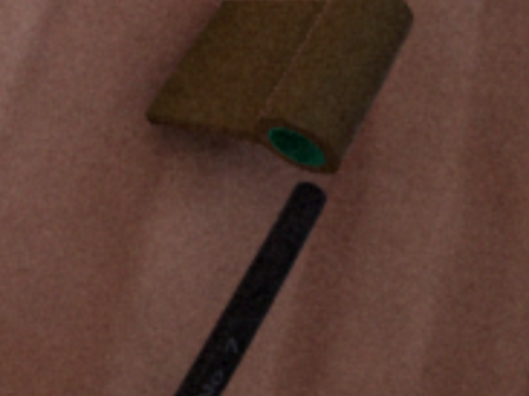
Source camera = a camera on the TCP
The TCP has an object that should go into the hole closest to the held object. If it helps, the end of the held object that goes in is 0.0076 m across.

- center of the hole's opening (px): (296, 147)
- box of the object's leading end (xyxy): [299, 176, 330, 194]
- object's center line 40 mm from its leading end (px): (216, 363)
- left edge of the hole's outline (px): (271, 133)
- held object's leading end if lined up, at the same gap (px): (278, 178)
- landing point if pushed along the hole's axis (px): (333, 152)
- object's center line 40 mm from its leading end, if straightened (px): (215, 360)

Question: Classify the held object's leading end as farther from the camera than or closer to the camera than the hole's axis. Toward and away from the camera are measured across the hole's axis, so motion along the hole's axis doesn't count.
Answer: closer

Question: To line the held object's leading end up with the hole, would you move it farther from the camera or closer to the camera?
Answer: farther

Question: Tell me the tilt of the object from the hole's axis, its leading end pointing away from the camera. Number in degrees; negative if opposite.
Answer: -4

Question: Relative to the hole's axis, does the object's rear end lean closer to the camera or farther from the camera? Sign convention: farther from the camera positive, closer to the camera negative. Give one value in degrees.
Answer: +4
